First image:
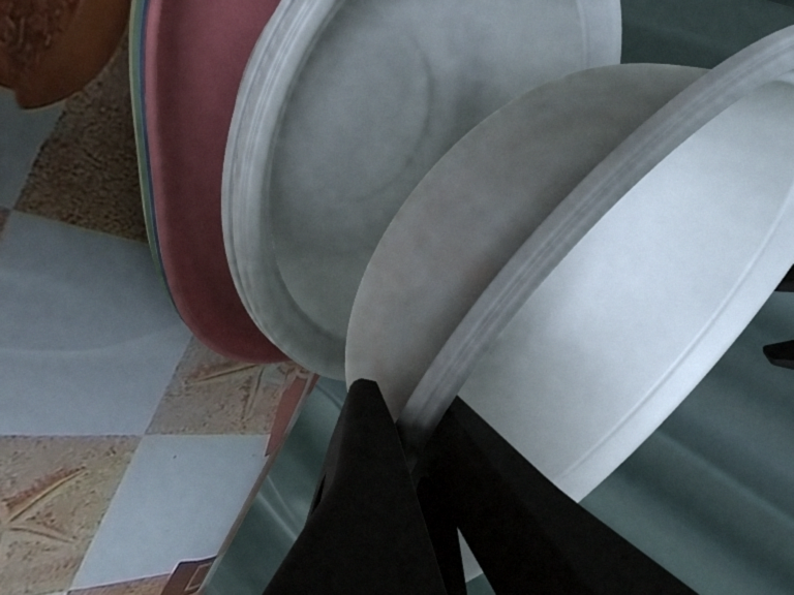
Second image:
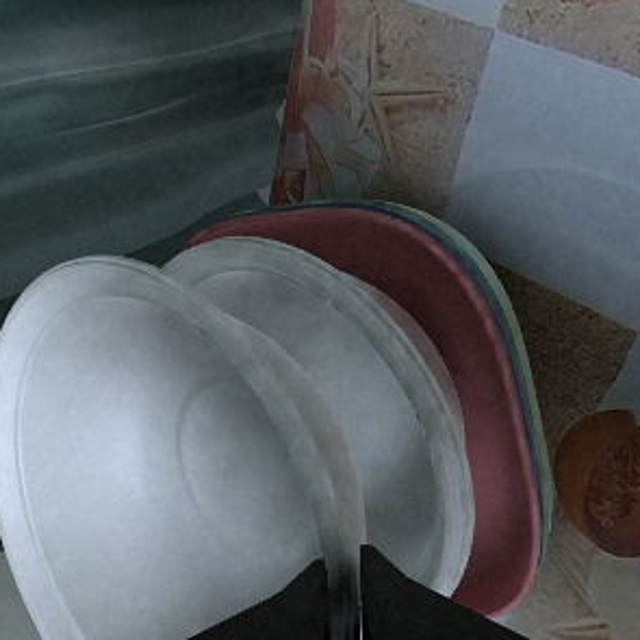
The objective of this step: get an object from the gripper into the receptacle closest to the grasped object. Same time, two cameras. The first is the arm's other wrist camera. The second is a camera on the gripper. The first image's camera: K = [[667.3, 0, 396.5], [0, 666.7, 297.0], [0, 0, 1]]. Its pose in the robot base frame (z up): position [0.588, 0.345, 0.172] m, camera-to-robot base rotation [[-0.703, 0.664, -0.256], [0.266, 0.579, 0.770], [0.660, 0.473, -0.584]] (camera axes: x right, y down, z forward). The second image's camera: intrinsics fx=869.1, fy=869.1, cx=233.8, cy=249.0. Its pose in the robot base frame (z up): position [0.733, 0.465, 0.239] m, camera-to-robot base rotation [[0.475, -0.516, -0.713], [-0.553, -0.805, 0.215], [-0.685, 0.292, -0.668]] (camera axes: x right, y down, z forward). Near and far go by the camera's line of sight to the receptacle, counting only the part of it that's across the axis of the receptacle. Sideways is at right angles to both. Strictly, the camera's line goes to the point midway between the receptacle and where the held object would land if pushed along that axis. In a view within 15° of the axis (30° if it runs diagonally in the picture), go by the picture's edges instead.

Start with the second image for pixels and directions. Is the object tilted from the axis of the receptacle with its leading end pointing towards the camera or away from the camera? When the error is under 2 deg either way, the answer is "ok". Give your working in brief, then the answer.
If it were straight, the object would be seen about 54° from end-on
It's seen about 49° from end-on
Its back end leans 54 - 49 = 5° towards the camera, so its leading end points away from the camera
Final answer: Away
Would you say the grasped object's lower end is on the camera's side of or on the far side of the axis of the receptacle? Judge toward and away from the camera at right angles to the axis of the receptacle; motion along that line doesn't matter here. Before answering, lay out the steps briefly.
The second image: leading end at (247, 470), receptacle at (268, 447)
The first image: leading end at (488, 247), receptacle at (466, 168)
Let g be the gap along the axis, d the offset away from the second image's camera, and s the offset downward in the second image
s ≈ 2.1 mm
In the second image it looks 8.5 mm out along the axis: 0.79 g + 0.61 d = 8.5
In the first image it looks 14.2 mm across the axis (down is positive): -0.83 d - 0.56 s = 14.2
Solving: g = 25.1 mm, d = -18.5 mm
Final answer: Camera's side
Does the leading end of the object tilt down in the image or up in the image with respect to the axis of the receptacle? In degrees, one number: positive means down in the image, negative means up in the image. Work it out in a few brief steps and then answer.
Leading end at (247, 470)
30 mm back along its center line: (169, 508)
If it were straight, that would be at (170, 522)
The difference has a component of 12.8 px up in the image
At about 3.89 px/mm, that's 12.8 / 3.89 = 3.3 mm
Its back end leans asin(3.3 / 30) = 6° that way, so its leading end points down in the image
Final answer: 6
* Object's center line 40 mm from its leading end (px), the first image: (622, 355)
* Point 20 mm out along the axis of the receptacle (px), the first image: (524, 196)
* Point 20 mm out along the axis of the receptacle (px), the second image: (225, 476)
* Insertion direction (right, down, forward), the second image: [0.68, -0.29, 0.67]
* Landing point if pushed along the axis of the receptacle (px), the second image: (302, 432)
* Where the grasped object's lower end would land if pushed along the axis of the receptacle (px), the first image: (416, 206)
